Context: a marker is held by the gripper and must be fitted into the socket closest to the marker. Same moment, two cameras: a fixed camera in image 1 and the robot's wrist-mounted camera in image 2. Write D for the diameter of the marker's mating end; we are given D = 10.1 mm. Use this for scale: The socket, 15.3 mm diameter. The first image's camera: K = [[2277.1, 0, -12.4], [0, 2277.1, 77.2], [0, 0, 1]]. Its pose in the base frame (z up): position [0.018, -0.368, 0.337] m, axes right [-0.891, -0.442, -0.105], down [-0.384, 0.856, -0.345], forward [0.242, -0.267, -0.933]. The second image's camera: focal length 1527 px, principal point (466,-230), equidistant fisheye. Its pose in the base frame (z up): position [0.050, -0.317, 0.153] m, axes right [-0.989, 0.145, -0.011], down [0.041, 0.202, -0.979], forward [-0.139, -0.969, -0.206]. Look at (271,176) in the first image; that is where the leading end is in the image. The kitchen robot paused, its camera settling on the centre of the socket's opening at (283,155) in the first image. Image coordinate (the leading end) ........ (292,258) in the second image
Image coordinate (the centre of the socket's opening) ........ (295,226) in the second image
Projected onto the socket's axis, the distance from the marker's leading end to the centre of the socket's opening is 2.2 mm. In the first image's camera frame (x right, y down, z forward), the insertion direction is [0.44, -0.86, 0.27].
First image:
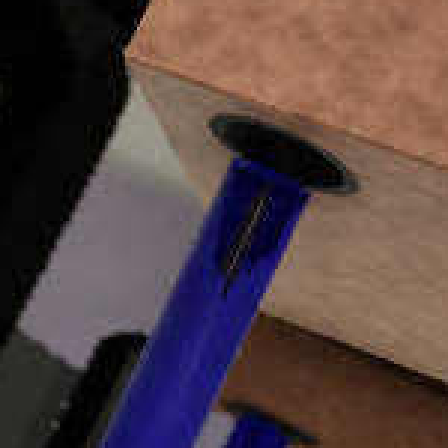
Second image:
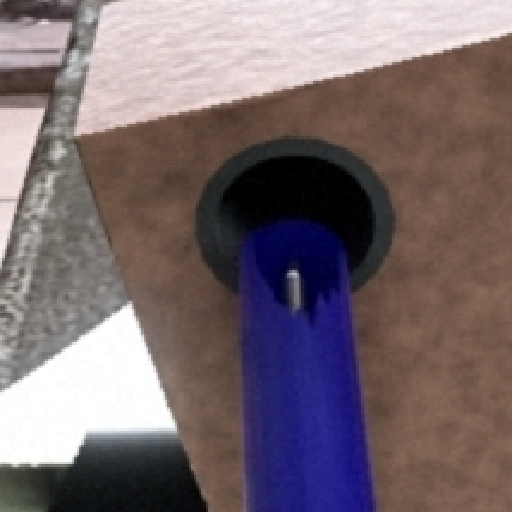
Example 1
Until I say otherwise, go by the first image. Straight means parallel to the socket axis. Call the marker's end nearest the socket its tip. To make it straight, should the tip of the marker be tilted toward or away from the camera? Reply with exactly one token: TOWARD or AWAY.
AWAY
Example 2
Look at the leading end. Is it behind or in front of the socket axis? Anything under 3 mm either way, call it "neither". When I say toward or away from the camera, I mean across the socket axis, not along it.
neither
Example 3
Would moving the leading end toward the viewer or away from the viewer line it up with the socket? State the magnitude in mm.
2 mm toward
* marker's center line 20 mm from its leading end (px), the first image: (200,329)
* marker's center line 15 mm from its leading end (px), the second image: (299,363)
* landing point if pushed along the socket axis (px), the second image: (291,247)
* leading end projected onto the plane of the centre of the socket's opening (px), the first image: (279,160)
